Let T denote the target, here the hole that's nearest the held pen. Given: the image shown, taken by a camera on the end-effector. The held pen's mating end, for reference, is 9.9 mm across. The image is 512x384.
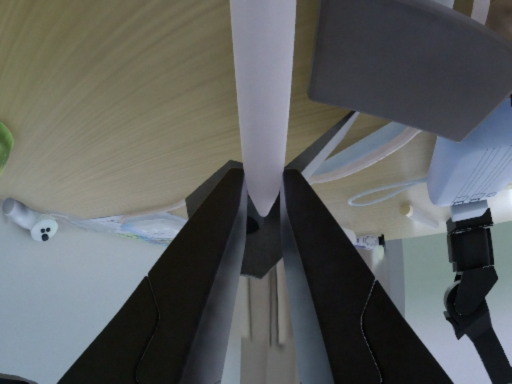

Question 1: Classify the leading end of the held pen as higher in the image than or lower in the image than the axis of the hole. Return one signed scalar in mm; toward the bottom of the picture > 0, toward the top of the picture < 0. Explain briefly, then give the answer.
Leading end at (263, 212), hole at (245, 215)
Gap along the axis ≈ 2.3 mm
Pushed straight in, it lands at (262, 214)
Its miss has a component of 1.4 px toward the top of the picture
Scale that way ≈ 3.02 px/mm
Offset = 1.4 / 3.02 = 0.5 mm
So: -0.5
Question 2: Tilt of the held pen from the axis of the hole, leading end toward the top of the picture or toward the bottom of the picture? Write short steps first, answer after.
Leading end at (263, 212)
50 mm back along its center line: (264, 58)
If it were straight, that would be at (291, 114)
The difference has a component of 63.5 px toward the top of the picture
At about 4.65 px/mm, that's 63.5 / 4.65 = 13.7 mm
Its back end leans asin(13.7 / 50) = 16° that way, so its leading end points toward the bottom of the picture
So: Down
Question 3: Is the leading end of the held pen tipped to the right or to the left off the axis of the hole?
Right
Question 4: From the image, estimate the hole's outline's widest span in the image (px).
39 px
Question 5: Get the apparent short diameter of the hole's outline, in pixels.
37 px
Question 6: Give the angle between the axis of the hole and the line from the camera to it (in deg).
14°
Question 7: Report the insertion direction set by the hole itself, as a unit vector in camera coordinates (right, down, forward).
[-0.05, 0.34, 0.94]
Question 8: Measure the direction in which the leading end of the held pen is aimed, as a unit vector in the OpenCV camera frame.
[0.02, 0.58, 0.81]
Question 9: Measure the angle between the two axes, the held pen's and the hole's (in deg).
16°
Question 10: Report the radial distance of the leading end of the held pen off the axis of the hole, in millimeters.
5.7 mm
